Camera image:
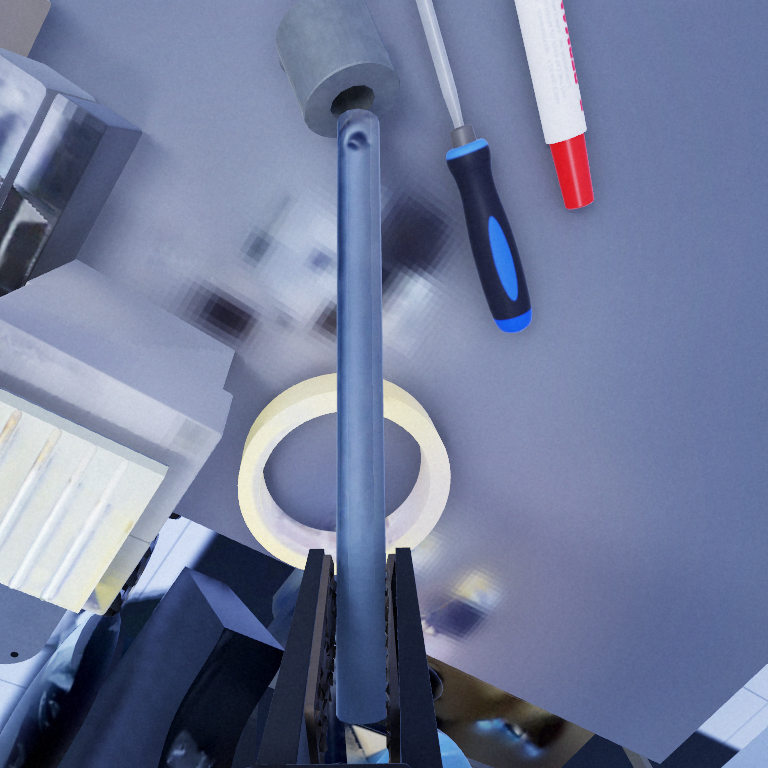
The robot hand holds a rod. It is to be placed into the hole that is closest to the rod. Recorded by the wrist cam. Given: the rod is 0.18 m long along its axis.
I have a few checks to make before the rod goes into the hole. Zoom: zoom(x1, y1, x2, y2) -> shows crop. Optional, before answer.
zoom(260, 30, 470, 240)
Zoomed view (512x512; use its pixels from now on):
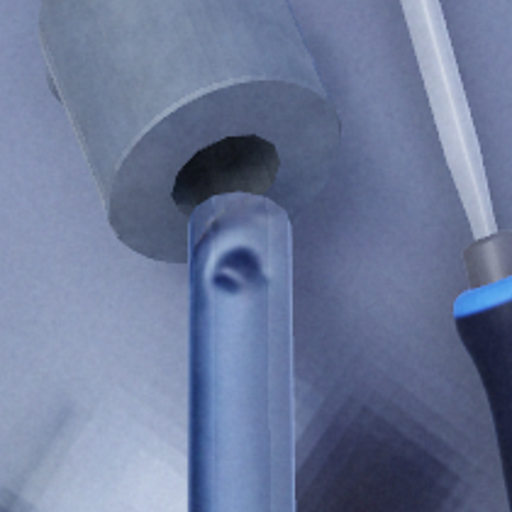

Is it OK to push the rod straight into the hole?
No. Tilt the rod's back end 19° right and 5° away from the camera, pivoting on its leading end. Shift the rod 0.8 mm right and 0.6 mm towards the camera. Then guide it straight in.

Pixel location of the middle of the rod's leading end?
[239, 226]

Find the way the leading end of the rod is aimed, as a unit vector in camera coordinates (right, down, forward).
[-0.01, -0.98, 0.19]

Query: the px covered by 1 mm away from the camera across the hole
4.7

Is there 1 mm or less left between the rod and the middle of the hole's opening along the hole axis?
no

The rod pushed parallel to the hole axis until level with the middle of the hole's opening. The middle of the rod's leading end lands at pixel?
[222, 184]

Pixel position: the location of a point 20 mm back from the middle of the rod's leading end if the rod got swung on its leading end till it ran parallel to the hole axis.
[291, 350]

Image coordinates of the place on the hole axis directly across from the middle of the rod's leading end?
[243, 220]
